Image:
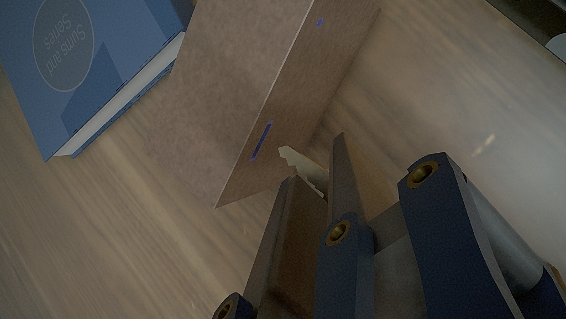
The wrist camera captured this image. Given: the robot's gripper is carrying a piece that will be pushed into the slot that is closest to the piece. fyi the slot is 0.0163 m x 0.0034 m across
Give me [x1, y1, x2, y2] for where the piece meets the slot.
[230, 80, 370, 220]
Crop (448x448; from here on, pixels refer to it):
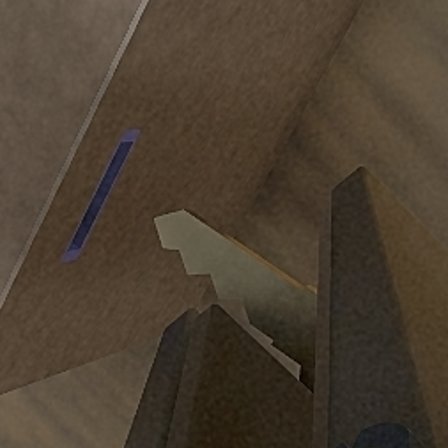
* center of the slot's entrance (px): (100, 196)
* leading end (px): (157, 216)
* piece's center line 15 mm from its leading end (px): (252, 284)
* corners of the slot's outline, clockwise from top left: (120, 142), (133, 141), (80, 248), (67, 251)
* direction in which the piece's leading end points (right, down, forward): [-0.75, -0.55, 0.37]
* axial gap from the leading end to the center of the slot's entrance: 9.5 mm
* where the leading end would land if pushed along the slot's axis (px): (99, 176)
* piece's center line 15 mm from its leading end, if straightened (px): (255, 283)
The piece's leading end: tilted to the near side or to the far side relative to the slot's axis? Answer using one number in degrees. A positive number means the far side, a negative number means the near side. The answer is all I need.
+2.1
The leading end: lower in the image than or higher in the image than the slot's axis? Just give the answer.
higher
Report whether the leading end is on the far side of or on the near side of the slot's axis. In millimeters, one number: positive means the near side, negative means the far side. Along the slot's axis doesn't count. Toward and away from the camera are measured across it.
+3.7
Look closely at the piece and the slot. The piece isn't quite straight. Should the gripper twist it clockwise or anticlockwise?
anticlockwise
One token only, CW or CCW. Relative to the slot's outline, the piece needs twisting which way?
CCW
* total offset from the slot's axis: 4.3 mm
